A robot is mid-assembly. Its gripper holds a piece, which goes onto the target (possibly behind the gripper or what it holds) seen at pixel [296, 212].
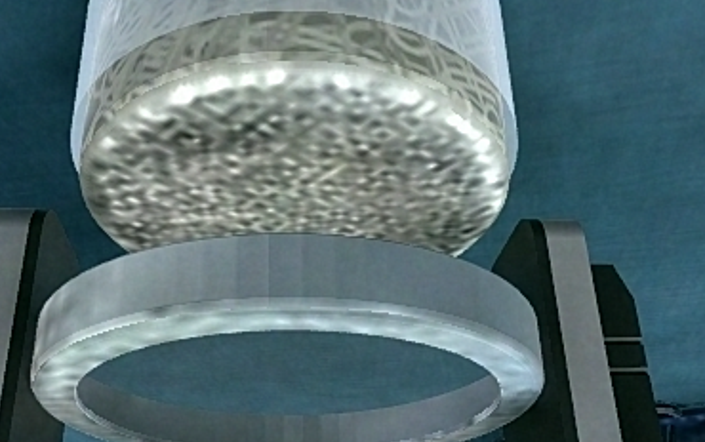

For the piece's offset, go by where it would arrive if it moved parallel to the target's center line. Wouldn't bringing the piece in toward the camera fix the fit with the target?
Yes
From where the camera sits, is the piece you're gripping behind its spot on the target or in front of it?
Behind
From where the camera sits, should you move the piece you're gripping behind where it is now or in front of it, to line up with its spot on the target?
In front
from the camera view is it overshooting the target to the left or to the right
to the left
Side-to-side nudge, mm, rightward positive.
1 mm
